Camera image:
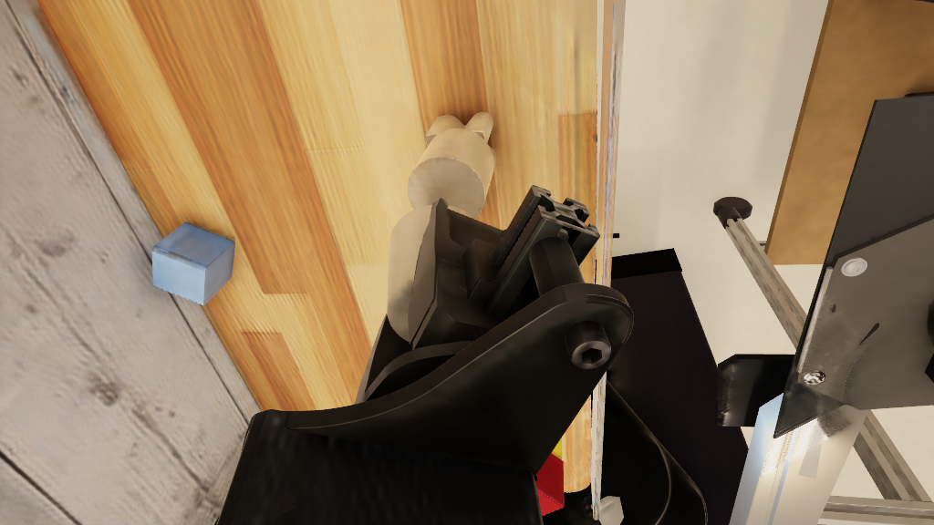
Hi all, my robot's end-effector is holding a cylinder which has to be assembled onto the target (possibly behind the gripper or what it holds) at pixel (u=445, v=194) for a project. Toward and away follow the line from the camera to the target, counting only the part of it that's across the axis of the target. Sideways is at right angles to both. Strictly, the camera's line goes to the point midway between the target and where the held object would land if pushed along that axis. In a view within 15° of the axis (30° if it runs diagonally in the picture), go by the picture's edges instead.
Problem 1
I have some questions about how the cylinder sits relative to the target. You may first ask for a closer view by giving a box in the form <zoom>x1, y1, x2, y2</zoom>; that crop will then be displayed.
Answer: <zoom>320, 120, 560, 360</zoom>
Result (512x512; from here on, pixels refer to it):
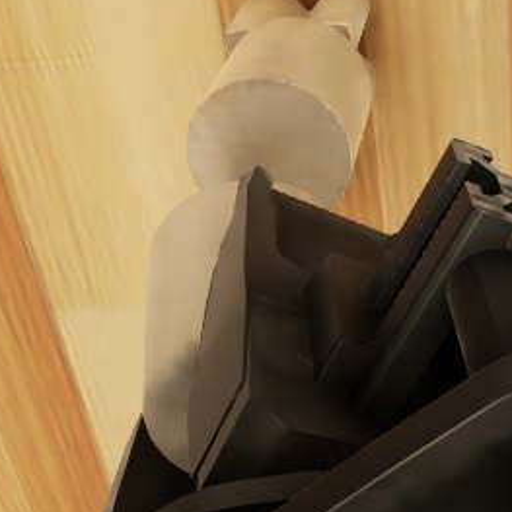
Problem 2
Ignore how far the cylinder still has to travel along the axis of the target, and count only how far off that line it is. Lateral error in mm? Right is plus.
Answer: 3 mm
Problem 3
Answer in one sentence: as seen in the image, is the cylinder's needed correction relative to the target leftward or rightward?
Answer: Its needed correction is leftward.
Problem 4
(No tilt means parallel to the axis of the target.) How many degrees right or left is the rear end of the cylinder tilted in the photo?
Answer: 16° right.
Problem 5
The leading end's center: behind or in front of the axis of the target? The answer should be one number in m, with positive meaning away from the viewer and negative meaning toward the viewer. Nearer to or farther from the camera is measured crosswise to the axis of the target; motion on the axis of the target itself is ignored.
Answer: 0.000
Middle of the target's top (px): [267, 158]
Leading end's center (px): [248, 261]
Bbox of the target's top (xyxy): [185, 77, 352, 232]
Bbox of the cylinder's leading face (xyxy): [147, 176, 347, 336]
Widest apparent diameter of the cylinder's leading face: 201 px
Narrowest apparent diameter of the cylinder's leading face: 160 px
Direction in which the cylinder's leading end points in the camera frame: [-0.11, -0.63, 0.77]
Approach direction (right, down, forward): [0.15, -0.56, 0.81]
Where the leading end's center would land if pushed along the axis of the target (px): [285, 166]
